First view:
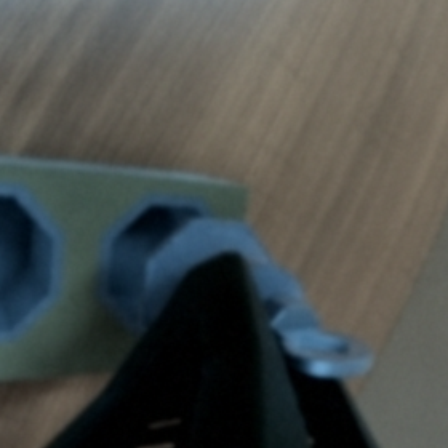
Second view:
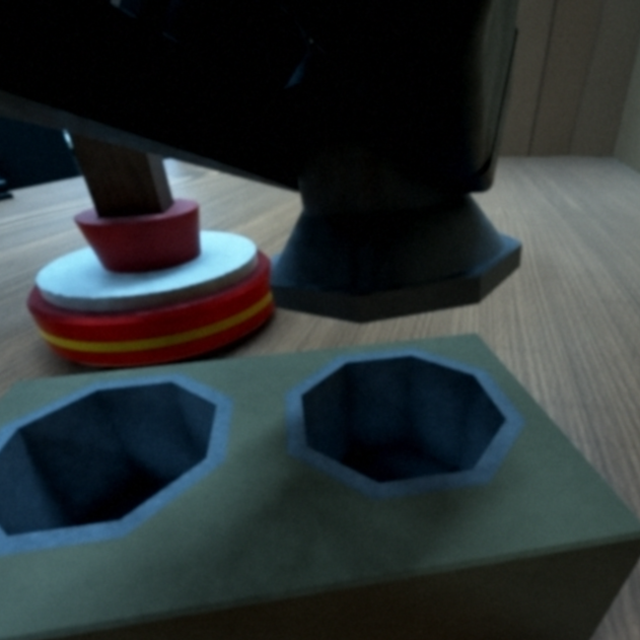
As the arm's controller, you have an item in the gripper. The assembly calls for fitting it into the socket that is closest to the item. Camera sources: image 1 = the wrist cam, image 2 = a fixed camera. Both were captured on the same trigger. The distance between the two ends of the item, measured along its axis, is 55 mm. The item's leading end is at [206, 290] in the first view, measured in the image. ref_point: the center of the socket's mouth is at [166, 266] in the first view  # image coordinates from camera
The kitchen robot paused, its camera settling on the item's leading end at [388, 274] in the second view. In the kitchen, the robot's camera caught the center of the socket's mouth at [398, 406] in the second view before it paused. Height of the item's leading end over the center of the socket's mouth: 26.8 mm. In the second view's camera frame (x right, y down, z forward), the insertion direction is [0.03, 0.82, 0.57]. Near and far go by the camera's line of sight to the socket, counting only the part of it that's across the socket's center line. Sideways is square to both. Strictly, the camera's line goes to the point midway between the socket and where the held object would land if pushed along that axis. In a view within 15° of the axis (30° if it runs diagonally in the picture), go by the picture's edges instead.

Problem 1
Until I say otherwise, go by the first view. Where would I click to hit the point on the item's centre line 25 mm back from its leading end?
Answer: [259, 319]
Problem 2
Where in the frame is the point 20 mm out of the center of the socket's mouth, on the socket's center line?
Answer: [199, 286]
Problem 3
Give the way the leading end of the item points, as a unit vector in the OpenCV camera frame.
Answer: [-0.48, -0.14, 0.87]
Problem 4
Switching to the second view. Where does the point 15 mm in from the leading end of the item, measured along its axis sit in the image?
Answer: [380, 171]
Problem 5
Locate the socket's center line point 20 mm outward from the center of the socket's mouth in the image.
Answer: [401, 313]
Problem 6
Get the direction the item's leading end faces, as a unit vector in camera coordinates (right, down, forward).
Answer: [0.12, 0.84, 0.53]
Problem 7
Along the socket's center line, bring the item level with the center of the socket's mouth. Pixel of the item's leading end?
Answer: [386, 405]
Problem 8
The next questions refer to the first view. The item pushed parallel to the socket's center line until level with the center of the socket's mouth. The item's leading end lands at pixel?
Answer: [160, 263]
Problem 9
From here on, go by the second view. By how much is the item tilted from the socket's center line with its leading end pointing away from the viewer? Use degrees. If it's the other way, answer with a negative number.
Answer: -2
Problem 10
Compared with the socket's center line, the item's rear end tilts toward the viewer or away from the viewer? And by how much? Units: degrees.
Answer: 2 deg away
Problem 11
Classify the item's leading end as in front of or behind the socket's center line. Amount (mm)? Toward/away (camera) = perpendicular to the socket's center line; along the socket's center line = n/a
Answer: 0.3 mm behind
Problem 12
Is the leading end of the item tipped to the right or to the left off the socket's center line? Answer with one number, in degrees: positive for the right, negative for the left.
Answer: 5
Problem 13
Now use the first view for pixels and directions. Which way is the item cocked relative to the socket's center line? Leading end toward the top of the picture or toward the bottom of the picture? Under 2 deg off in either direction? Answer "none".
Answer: none
